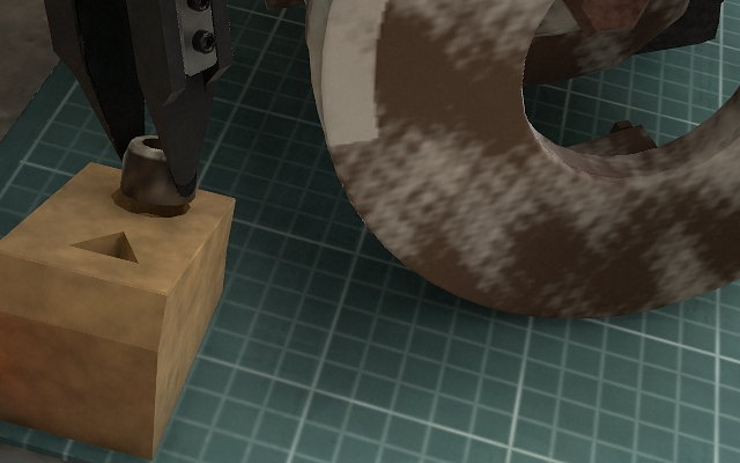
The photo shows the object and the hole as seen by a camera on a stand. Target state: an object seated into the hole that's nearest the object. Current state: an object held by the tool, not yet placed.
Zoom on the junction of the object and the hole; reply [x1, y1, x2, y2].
[80, 140, 230, 290]
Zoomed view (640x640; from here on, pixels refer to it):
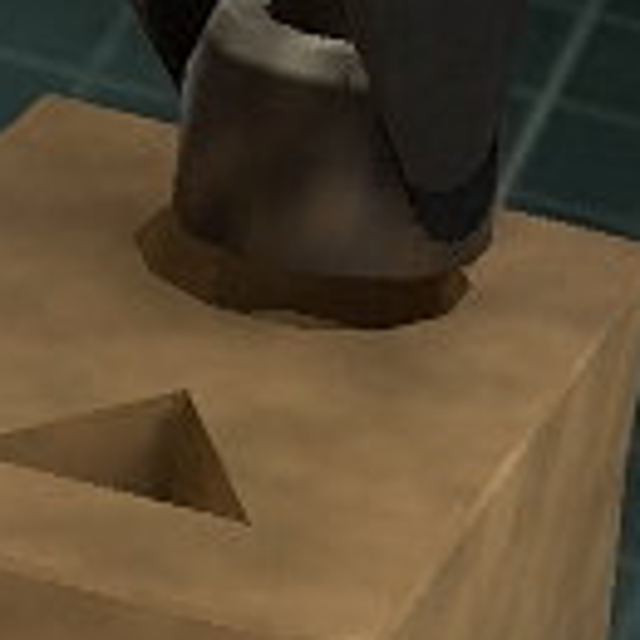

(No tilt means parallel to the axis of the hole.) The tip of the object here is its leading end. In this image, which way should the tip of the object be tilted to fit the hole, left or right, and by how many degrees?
Left, 2 degrees

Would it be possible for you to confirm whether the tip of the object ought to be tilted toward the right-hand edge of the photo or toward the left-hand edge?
It ought to be tilted toward the left-hand edge.

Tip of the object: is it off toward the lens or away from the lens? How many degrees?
Toward the lens, 5°

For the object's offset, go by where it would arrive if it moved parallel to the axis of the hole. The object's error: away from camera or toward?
Toward the camera.

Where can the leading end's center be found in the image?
(332, 227)

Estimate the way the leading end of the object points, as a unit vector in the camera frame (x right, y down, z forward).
[-0.16, 0.94, 0.31]

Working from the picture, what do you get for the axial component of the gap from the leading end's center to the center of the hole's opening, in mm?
3.6

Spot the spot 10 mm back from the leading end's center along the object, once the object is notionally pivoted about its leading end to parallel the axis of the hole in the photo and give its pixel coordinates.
(356, 72)

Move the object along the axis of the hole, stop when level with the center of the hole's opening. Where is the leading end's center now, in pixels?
(323, 282)
